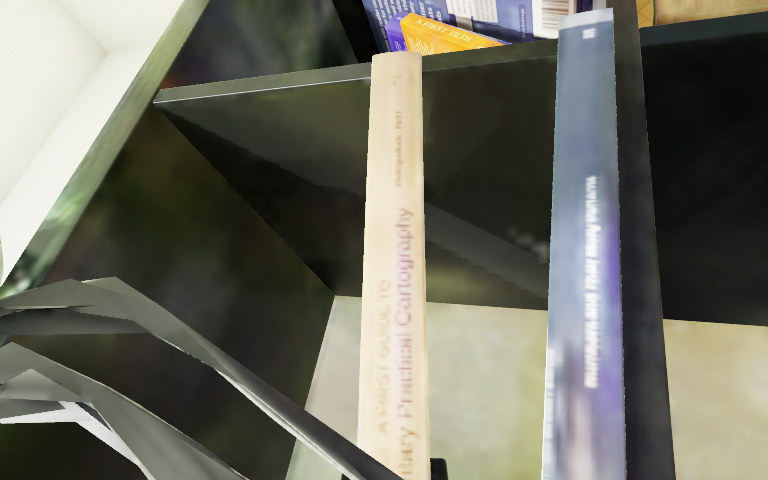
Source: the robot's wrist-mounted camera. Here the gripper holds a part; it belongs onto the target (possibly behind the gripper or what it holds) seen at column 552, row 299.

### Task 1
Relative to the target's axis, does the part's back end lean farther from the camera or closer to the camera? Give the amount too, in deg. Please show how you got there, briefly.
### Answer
Leading end at [425, 311]
20 mm back along its center line: [392, 311]
If it were straight, that would be at [394, 308]
The difference has a component of 3.1 px closer to the camera
At about 0.56 px/mm, that's 3.1 / 0.56 = 5.5 mm
Its back end leans asin(5.5 / 20) = 16° that way, so its leading end points farther from the camera
=> closer, 16°

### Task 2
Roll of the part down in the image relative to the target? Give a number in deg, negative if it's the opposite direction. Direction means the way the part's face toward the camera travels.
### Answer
+1

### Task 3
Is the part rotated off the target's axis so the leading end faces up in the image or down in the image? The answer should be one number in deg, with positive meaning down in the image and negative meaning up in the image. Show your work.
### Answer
Leading end at [425, 311]
20 mm back along its center line: [392, 311]
If it were straight, that would be at [394, 308]
The difference has a component of 2.4 px down in the image
At about 1.67 px/mm, that's 2.4 / 1.67 = 1.4 mm
Its back end leans asin(1.4 / 20) = 4° that way, so its leading end points up in the image
=> -4
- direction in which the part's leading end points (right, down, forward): [1.00, -0.01, -0.08]
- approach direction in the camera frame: [0.93, 0.02, -0.36]

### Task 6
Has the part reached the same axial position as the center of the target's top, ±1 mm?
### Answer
no
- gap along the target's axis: 70.6 mm
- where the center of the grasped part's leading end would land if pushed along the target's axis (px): [551, 321]
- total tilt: 17°
